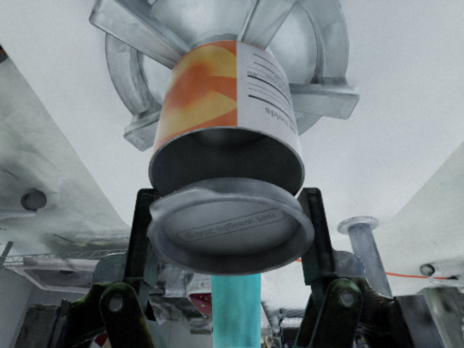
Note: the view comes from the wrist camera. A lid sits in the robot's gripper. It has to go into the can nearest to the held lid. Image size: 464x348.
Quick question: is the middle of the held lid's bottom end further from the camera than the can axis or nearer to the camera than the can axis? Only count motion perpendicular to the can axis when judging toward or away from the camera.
further
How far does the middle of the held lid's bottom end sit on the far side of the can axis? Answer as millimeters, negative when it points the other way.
10.8
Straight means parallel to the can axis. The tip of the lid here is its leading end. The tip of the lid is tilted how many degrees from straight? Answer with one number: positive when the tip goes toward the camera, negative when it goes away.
-4°
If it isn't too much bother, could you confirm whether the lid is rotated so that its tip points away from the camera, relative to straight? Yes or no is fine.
Yes
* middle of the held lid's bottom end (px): (230, 223)
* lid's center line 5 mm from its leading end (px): (230, 234)
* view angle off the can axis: 55°
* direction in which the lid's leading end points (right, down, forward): [-0.01, -0.76, 0.66]
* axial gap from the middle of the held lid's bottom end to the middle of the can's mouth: 14.0 mm
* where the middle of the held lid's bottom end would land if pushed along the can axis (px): (230, 195)
